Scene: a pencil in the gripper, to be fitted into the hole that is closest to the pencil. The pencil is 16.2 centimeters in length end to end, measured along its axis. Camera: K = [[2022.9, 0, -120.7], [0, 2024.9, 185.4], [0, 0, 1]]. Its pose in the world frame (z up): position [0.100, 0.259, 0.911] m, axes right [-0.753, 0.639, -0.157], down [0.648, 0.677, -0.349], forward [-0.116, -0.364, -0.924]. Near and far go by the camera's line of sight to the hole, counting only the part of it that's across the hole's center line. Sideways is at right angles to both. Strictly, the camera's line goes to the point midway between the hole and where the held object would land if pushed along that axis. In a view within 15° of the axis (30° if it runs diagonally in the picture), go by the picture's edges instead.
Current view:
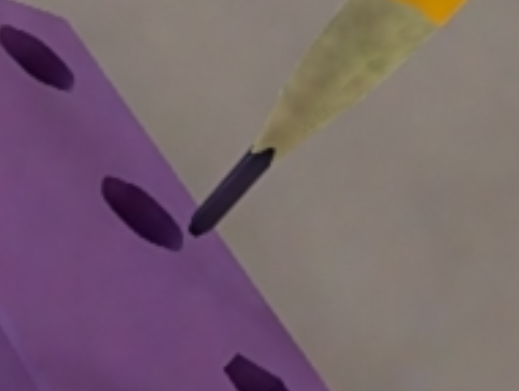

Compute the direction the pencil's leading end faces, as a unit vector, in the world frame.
[0.83, -0.03, -0.56]
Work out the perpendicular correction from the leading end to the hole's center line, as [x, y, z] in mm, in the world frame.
[-1.2, -4.9, -1.5]
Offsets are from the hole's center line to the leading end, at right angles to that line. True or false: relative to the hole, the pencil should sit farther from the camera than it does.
True
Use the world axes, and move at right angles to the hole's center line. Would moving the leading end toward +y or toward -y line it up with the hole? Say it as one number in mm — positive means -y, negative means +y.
5
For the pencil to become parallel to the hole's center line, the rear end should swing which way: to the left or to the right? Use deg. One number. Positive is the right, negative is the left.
0
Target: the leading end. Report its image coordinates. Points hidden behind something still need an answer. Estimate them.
(192, 233)
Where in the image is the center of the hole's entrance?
(142, 213)
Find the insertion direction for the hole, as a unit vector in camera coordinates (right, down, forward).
[-0.56, 0.71, 0.43]
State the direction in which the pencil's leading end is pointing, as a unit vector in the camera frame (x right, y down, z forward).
[-0.56, 0.71, 0.43]
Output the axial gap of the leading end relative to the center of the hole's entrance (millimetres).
3 mm
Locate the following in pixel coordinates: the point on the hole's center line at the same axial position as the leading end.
(162, 190)
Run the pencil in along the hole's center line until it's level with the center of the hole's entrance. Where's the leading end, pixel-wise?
(171, 256)
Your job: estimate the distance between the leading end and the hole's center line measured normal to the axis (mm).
5 mm
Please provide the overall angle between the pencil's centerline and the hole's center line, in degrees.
0 degrees
